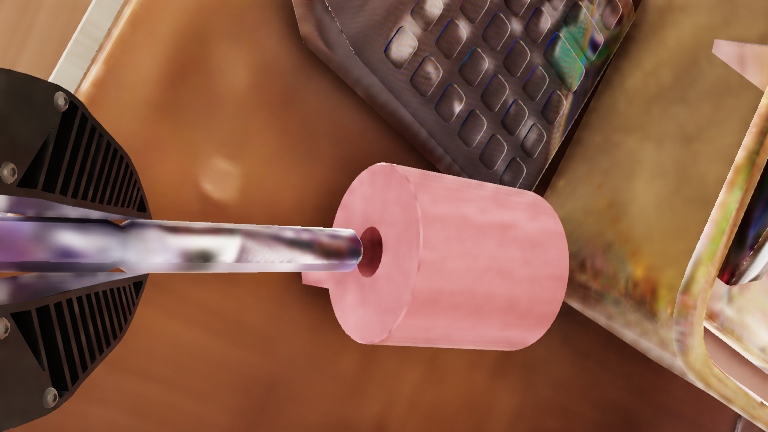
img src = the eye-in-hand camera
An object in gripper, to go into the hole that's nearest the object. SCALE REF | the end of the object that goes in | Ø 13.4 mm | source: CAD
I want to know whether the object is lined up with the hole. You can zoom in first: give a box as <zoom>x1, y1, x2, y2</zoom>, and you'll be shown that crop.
<zoom>250, 120, 470, 340</zoom>
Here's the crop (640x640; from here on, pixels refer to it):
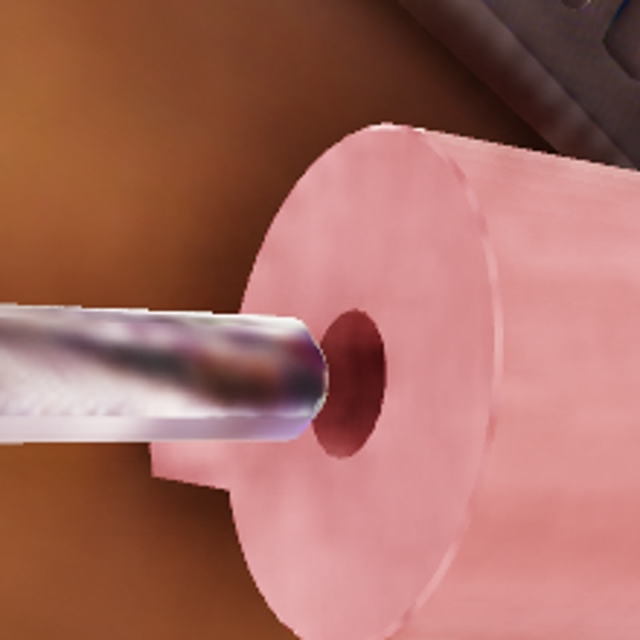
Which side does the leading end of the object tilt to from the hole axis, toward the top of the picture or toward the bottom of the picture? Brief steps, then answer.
Leading end at [308, 379]
30 mm back along its center line: [46, 374]
If it were straight, that would be at [46, 347]
The difference has a component of 26.9 px toward the bottom of the picture
At about 10.13 px/mm, that's 26.9 / 10.13 = 2.7 mm
Its rear end leans asin(2.7 / 30) = 5° that way, so its leading end points toward the top of the picture
Answer: Up
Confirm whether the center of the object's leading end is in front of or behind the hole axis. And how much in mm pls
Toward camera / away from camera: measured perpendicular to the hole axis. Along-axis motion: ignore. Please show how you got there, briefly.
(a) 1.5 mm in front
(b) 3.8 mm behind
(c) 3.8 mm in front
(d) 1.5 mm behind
Leading end at [308, 379], hole at [346, 384]
Gap along the axis ≈ 2.5 mm
Pushed straight in, it lands at [328, 381]
Its miss has a component of 18.1 px away from the viewer
Scale that way ≈ 4.72 px/mm
Offset = 18.1 / 4.72 = 3.8 mm
Answer: b
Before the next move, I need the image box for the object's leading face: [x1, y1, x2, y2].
[283, 327, 335, 431]
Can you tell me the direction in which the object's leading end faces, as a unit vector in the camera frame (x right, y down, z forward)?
[0.84, 0.04, 0.53]
